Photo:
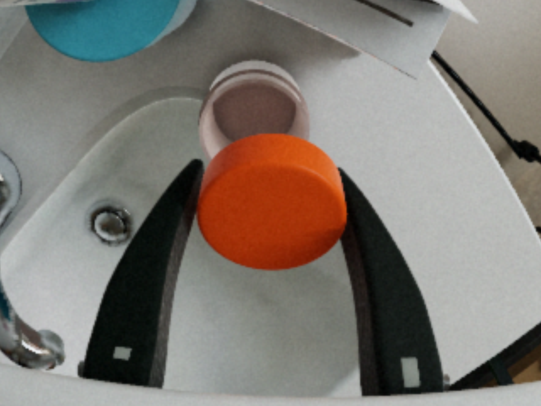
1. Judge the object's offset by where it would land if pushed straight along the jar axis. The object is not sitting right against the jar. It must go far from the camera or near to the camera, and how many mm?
Near to the camera, by 13.9 mm.
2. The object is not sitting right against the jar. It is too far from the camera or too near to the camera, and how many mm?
Too far from the camera, by 13.9 mm.
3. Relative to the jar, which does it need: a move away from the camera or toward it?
toward
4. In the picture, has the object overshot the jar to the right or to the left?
It has overshot to the right.
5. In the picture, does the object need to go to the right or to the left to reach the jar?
It needs to go to the left.
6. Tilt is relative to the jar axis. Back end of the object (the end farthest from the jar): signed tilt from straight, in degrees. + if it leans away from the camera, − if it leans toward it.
16°
